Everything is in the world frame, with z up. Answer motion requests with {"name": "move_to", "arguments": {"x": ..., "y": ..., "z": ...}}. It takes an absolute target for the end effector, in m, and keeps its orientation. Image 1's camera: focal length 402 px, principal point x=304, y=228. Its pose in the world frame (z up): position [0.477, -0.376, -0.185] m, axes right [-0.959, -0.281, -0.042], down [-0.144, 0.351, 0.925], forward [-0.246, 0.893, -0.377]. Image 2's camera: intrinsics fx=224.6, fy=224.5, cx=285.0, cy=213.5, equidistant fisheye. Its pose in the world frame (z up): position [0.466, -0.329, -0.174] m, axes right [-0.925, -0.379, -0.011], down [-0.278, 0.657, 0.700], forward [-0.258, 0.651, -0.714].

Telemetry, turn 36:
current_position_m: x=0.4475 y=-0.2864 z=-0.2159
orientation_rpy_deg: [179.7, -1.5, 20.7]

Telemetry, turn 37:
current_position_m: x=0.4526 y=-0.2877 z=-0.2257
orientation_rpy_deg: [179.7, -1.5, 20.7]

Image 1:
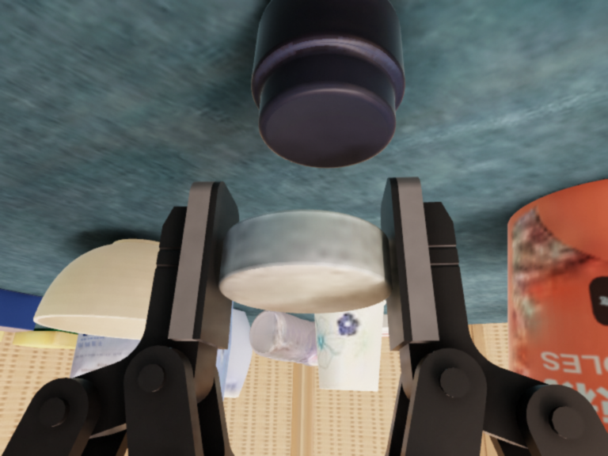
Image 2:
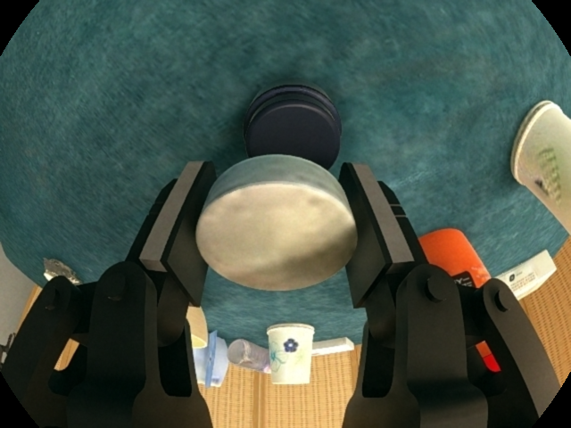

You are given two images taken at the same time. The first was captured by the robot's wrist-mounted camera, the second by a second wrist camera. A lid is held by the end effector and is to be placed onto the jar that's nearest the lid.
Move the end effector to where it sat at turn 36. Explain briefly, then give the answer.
Now at x=0.4526 y=-0.2877 z=-0.2257
Move by x=-0.0051 y=0.0013 z=0.0098
x: 0.4526 - 0.0051 = 0.4475
y: -0.2877 + 0.0013 = -0.2864
z: -0.2257 + 0.0098 = -0.2159
Answer: {"name": "move_to", "arguments": {"x": 0.4475, "y": -0.2864, "z": -0.2159}}

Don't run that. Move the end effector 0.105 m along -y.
{"name": "move_to", "arguments": {"x": 0.4526, "y": -0.3927, "z": -0.2257}}
